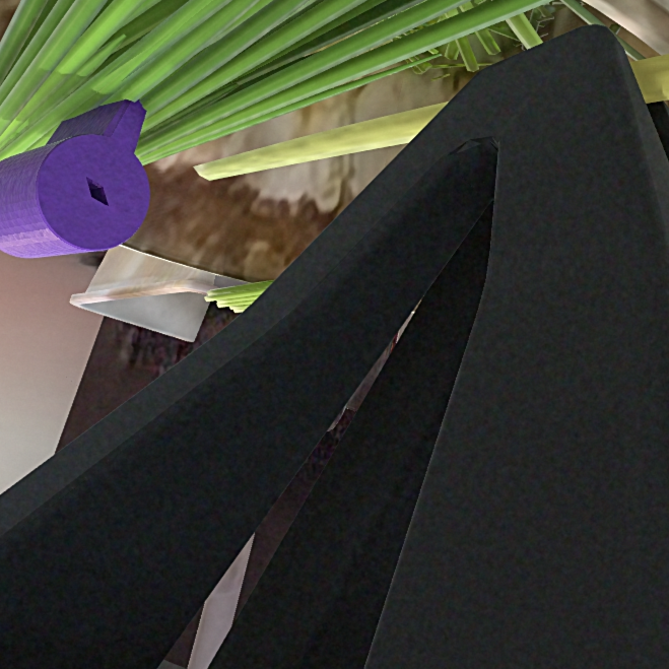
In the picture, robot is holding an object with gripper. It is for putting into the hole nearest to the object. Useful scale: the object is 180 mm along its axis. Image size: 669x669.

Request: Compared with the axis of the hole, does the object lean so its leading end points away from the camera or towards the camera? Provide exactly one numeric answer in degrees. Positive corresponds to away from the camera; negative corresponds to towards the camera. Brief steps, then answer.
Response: Leading end at (199, 173)
50 mm back along its center line: (350, 146)
If it were straight, that would be at (401, 131)
The difference has a component of 47.4 px towards the camera
At about 4.76 px/mm, that's 47.4 / 4.76 = 10.0 mm
Its tail end leans asin(10.0 / 50) = 12° that way, so its leading end points away from the camera
=> 12

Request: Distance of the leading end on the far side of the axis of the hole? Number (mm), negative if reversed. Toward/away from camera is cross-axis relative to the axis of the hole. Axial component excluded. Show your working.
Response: Leading end at (199, 173), hole at (97, 191)
Gap along the axis ≈ 32.4 mm
Pushed straight in, it lands at (111, 192)
Its miss has a component of 13.7 px away from the camera
Scale that way ≈ 4.48 px/mm
Offset = 13.7 / 4.48 = 3.1 mm
=> 3.1

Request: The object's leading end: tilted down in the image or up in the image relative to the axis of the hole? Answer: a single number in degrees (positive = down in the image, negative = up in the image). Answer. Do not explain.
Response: -1

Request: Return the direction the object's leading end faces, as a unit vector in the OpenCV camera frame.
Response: [-0.63, 0.08, 0.77]

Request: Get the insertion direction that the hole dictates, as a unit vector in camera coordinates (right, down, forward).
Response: [-0.76, 0.13, 0.63]

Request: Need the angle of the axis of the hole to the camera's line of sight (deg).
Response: 28

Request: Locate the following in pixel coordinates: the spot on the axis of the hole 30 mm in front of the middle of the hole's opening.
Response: (177, 174)
